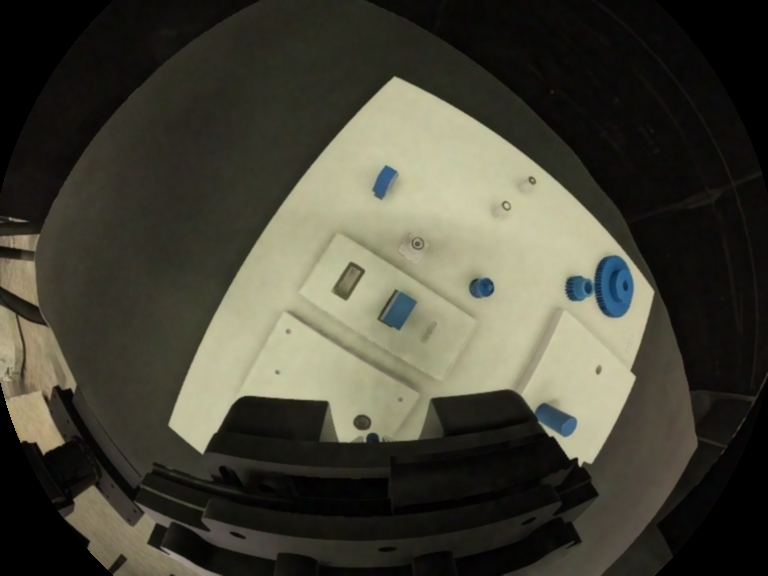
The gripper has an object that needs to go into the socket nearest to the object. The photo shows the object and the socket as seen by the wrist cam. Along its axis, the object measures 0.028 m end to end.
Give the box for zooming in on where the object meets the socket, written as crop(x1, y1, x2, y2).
crop(320, 370, 420, 470)
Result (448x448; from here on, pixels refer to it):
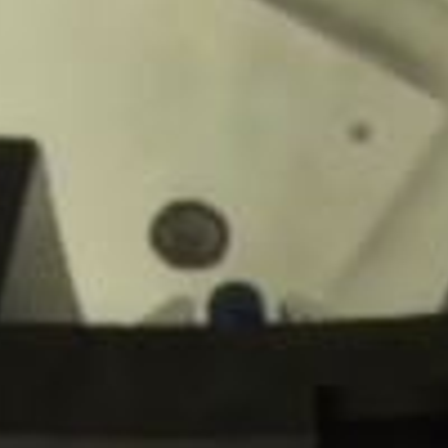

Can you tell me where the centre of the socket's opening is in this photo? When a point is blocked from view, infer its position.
[189, 236]

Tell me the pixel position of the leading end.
[235, 303]

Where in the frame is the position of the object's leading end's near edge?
[234, 279]

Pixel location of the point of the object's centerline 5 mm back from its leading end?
[236, 319]

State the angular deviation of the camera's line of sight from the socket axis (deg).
25 deg

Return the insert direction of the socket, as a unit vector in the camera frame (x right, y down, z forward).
[-0.08, 0.06, 0.99]

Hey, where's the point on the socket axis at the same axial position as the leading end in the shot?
[190, 285]

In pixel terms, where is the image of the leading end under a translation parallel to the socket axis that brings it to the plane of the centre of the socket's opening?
[230, 253]

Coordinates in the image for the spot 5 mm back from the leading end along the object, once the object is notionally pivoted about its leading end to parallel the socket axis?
[237, 319]

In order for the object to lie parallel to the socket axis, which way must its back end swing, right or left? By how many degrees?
Unclear from this view: somewhere between 24 deg left and 5 deg right. A closer look or another angle would help.

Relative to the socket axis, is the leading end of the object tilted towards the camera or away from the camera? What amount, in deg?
Can't tell exactly from this view: somewhere between 9 deg towards and 23 deg away. A closer look or another angle would help.

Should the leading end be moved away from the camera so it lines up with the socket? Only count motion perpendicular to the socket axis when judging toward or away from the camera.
no

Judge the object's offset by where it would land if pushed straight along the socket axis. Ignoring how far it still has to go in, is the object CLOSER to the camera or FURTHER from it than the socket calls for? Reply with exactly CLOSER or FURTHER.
FURTHER
